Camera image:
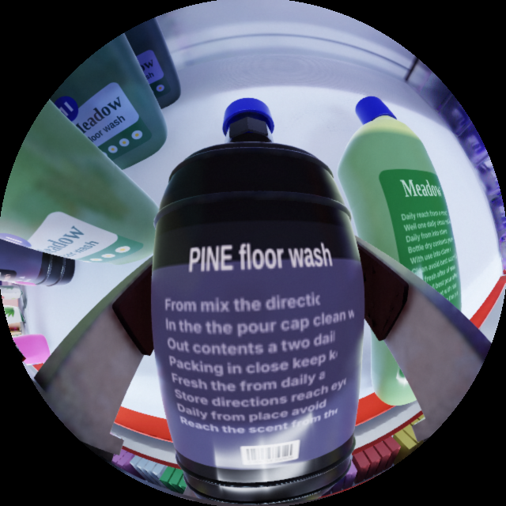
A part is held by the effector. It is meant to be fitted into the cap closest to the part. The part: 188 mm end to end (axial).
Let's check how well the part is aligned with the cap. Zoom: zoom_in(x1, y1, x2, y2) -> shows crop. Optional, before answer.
zoom_in(140, 70, 350, 280)
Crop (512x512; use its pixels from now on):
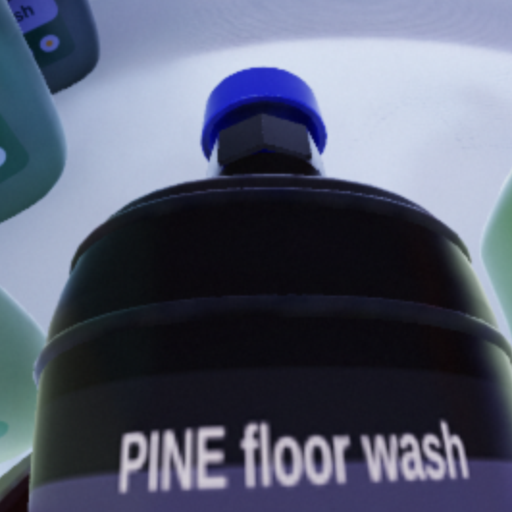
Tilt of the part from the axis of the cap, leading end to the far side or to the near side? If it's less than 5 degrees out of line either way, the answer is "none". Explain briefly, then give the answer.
If it were straight, the part would be seen about 43° from end-on
It's seen about 34° from end-on
Its back end leans 43 - 34 = 9° to the near side, so its leading end points to the far side
Final answer: far side
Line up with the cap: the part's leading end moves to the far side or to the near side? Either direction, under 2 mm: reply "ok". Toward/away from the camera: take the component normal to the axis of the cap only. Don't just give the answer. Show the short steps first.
Leading end at (264, 160), cap at (264, 143)
Gap along the axis ≈ 10.8 mm
Pushed straight in, it lands at (262, 133)
Its miss has a component of 9.4 px to the near side
Scale that way ≈ 2.77 px/mm
Offset = 9.4 / 2.77 = 3.4 mm
Final answer: far side
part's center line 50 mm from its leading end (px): (274, 327)
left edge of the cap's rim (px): (208, 148)
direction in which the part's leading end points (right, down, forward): [-0.05, -0.95, 0.31]
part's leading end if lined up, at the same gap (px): (266, 170)
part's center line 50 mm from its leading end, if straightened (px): (279, 347)
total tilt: 9 degrees
